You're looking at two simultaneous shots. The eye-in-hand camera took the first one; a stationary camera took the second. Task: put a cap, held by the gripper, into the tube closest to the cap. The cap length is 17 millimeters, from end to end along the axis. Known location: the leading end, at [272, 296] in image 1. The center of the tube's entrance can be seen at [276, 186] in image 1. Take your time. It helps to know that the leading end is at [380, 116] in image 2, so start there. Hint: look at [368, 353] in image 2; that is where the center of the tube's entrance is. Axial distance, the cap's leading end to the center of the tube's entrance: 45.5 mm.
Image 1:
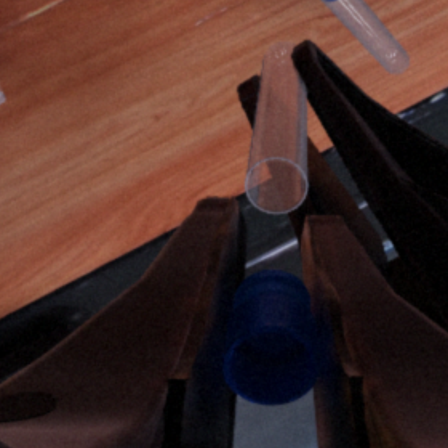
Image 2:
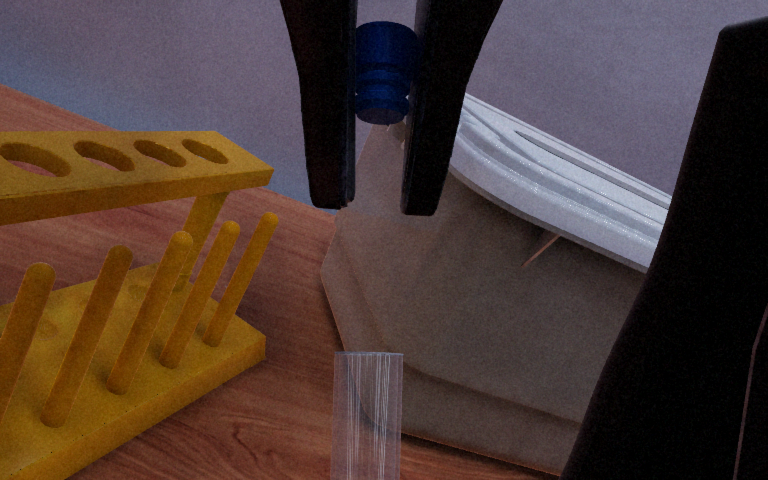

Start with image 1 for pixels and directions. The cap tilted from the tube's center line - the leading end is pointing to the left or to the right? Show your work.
Leading end at [272, 296]
10 mm back along its center line: [271, 336]
If it were straight, that would be at [269, 336]
The difference has a component of 2.0 px to the right
At about 7.33 px/mm, that's 2.0 / 7.33 = 0.3 mm
Its tail end leans asin(0.3 / 10) = 2° that way, so its leading end points to the left
Final answer: left

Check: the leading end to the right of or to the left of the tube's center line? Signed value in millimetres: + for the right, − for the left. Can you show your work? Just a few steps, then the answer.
Leading end at [272, 296], tube at [276, 186]
Gap along the axis ≈ 45.5 mm
Pushed straight in, it lands at [280, 163]
Its miss has a component of 2.7 px to the right
Scale that way ≈ 5.25 px/mm
Offset = 2.7 / 5.25 = 0.5 mm
Final answer: 0.5

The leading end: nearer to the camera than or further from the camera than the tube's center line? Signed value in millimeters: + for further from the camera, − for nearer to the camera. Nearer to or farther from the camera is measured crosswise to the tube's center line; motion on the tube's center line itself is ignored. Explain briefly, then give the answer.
Image 1: leading end at [272, 296], tube at [276, 186]
Image 2: leading end at [380, 116], tube at [368, 353]
Let g be the gap along the axis, d the offset away from image 1's camera, and s the offset to the right in image 1
s ≈ 0.5 mm
In image 1 it looks 16.0 mm out along the axis: 0.45 g + 0.89 d = 16.0
In image 2 it looks 45.4 mm out along the axis: 1.0 g + 0.03 d = 45.4
Solving: g = 45.6 mm, d = -5.1 mm
Final answer: -5.1
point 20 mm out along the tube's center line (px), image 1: [272, 238]
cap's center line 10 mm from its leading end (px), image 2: [383, 68]
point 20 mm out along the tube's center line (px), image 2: [372, 241]
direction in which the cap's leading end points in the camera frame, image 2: [-0.05, 0.98, -0.19]
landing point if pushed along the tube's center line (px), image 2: [373, 354]

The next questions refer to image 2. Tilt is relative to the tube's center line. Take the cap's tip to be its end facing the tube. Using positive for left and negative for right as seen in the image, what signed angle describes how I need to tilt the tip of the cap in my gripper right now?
-2°
